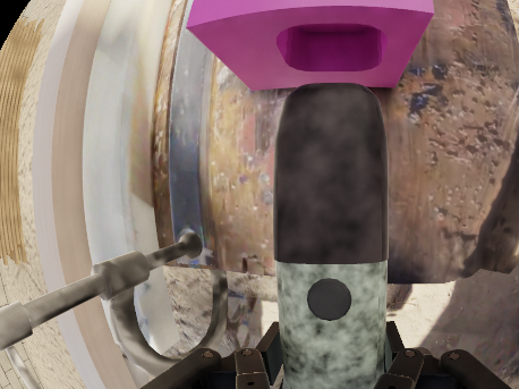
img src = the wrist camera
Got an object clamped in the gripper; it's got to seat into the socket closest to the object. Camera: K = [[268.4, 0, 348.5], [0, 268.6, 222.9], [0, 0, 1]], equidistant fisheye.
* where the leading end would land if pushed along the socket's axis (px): (333, 50)
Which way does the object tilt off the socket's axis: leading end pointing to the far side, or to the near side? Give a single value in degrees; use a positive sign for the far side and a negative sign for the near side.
6.7
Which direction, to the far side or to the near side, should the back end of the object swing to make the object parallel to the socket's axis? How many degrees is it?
far side, 6.7°
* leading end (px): (332, 100)
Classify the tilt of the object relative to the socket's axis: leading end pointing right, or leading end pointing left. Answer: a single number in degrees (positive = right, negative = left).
-0.2
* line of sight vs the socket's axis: 61.3°
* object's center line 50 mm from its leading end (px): (331, 186)
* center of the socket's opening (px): (332, 51)
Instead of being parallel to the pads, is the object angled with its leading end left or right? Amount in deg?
right, 0.9°
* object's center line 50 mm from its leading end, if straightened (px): (331, 187)
